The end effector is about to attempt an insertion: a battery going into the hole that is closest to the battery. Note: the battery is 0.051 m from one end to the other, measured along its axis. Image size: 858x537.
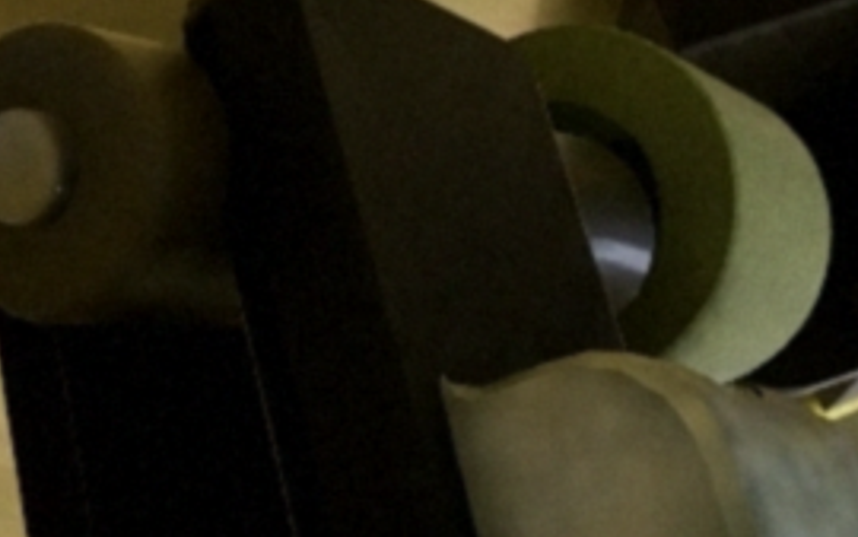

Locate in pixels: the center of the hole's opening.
[560, 205]

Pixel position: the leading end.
[573, 232]

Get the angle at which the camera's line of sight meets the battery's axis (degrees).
27.5°

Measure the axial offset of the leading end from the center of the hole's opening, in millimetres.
4.1 mm

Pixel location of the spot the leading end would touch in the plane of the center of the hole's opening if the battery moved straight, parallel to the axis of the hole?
[594, 236]

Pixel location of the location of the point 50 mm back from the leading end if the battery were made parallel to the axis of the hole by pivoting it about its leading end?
[127, 137]

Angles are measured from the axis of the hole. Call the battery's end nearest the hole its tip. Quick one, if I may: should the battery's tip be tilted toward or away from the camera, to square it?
Away

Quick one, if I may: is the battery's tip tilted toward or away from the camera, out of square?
Toward

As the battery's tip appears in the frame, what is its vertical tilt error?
Tip tilted up

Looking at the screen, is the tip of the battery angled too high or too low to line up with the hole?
Too high

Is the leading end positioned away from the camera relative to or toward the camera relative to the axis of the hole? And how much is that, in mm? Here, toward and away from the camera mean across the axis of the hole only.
Toward, 3.3 mm

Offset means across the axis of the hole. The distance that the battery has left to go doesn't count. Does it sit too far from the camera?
No.
